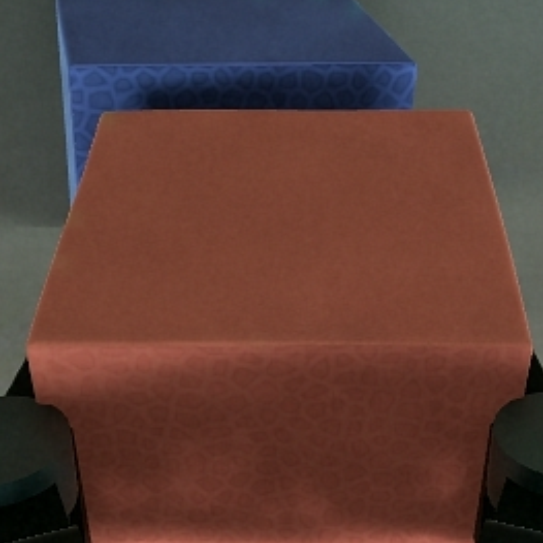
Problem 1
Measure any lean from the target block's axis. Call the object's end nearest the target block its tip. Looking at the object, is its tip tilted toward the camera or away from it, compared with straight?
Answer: toward

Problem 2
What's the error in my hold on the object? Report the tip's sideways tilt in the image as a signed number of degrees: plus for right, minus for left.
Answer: 13°

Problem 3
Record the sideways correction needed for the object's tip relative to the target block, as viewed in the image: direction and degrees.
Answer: Left, 13°

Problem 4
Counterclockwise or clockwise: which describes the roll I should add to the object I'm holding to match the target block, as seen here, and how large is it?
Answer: Clockwise, 3°.

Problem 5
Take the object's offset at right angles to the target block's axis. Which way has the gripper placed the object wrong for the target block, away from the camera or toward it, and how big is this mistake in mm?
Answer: Away from the camera, 4.4 mm.

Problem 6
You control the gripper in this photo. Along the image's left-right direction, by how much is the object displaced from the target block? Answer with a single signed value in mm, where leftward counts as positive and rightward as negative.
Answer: -4.2 mm

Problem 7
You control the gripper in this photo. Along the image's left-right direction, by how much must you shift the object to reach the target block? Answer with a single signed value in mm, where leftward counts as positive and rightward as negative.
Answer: +4.2 mm

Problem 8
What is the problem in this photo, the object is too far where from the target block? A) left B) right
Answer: B
